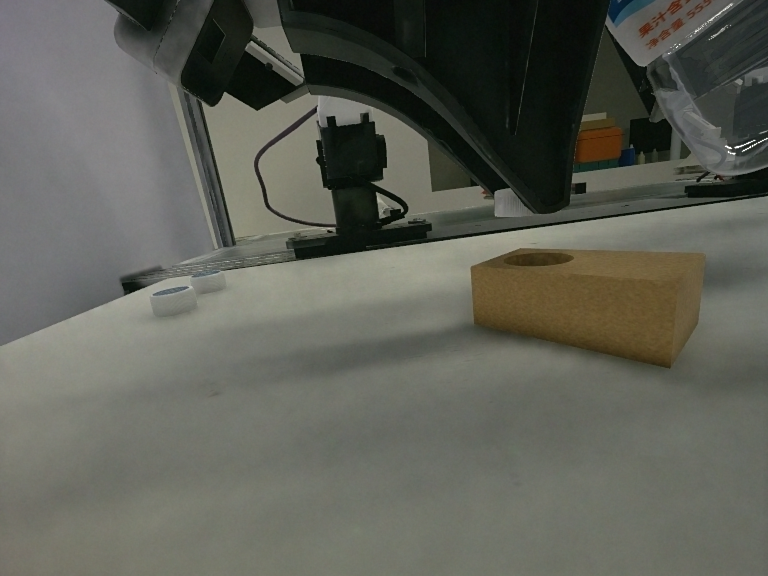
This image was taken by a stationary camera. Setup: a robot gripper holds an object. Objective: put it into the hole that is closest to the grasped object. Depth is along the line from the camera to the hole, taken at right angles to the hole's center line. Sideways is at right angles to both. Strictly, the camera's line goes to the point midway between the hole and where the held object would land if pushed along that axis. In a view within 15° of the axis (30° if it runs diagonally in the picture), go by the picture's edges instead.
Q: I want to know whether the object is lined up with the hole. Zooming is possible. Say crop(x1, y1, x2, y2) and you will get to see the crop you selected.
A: crop(470, 160, 610, 300)
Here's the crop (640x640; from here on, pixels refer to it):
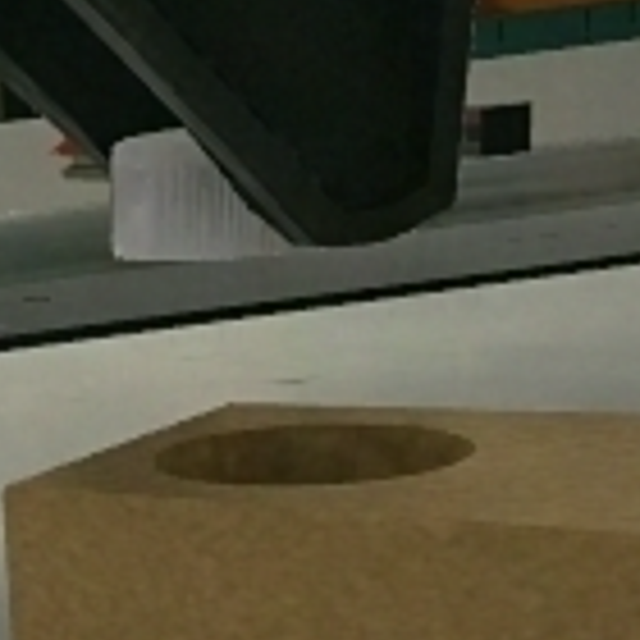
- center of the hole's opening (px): (307, 452)
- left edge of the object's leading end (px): (113, 253)
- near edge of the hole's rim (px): (309, 485)
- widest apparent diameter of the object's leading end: 306 px
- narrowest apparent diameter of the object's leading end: 29 px
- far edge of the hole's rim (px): (305, 424)
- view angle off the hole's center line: 78°
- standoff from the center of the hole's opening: 20 mm
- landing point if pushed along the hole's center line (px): (264, 436)

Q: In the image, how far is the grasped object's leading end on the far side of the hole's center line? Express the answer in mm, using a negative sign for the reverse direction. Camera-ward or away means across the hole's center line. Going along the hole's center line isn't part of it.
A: 9

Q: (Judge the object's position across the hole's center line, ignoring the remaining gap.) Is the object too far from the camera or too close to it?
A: Too far from the camera, by 9 mm.

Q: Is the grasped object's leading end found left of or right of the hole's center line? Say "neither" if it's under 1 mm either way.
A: left

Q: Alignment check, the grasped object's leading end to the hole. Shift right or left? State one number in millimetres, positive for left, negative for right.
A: -4
